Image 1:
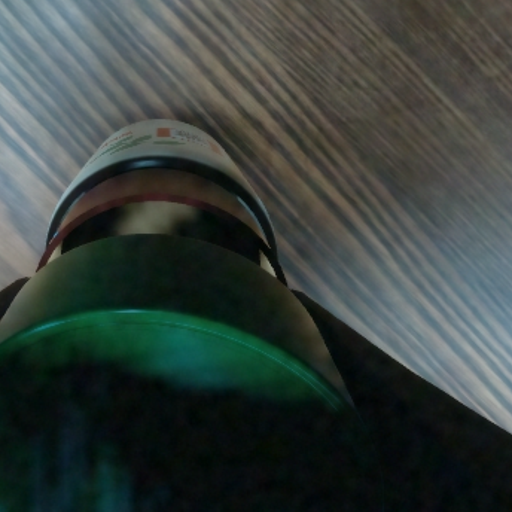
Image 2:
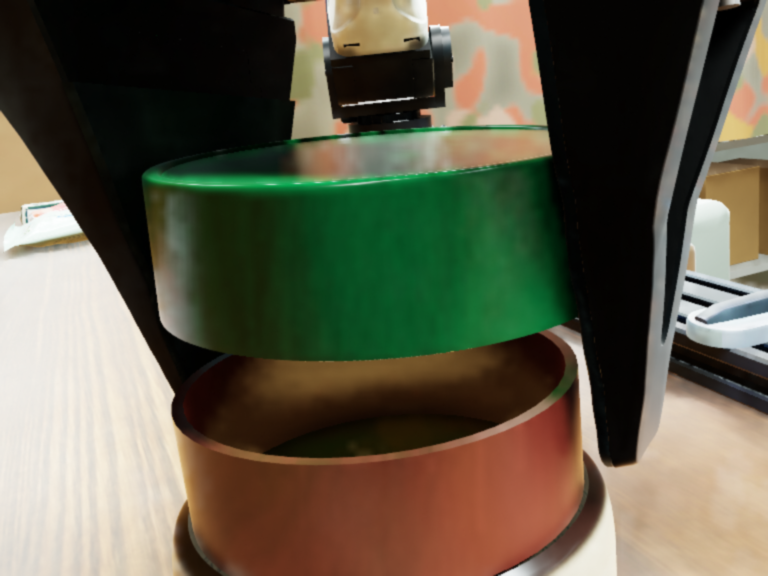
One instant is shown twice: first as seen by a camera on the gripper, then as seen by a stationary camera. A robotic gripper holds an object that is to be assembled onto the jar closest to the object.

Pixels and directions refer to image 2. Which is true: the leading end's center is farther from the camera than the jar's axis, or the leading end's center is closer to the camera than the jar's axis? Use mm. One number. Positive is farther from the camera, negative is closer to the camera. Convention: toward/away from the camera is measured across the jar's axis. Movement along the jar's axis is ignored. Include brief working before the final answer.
Image 2: leading end at (385, 283), jar at (373, 369)
Image 1: leading end at (155, 382), jar at (157, 315)
Let g be the gap along the axis, d the offset away from image 2's camera, and s the offset to the right in image 2
s ≈ 3.3 mm
In image 2 it looks 12.7 mm out along the axis: 0.94 g + 0.35 d - 0.01 s = 12.7
In image 1 it looks 12.7 mm out along the axis: 0.61 g + 0.7 d + 0.36 s = 12.7
Solving: g = 11.0 mm, d = 6.9 mm
Answer: 6.9
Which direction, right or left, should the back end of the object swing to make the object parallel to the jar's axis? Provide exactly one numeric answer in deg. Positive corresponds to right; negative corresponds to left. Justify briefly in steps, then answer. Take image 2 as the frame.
Leading end at (385, 283)
20 mm back along its center line: (375, 151)
If it were straight, that would be at (371, 152)
The difference has a component of 3.9 px right
At about 6.85 px/mm, that's 3.9 / 6.85 = 0.6 mm
Its back end leans asin(0.6 / 20) = 2° that way, so its leading end points left
Answer: -2
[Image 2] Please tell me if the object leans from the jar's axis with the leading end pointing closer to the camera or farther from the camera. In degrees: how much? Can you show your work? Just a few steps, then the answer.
Leading end at (385, 283)
20 mm back along its center line: (375, 151)
If it were straight, that would be at (371, 152)
The difference has a component of 0.0 px closer to the camera
At about 0.69 px/mm, that's 0.0 / 0.69 = 0.0 mm
Its back end leans asin(0.0 / 20) = 0° that way
Answer: 0°
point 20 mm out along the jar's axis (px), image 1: (154, 390)
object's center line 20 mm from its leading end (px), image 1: (149, 493)
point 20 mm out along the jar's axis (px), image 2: (358, 237)
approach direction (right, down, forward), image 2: [0.11, 0.96, 0.26]
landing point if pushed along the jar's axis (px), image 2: (393, 352)
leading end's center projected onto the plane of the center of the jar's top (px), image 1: (156, 342)
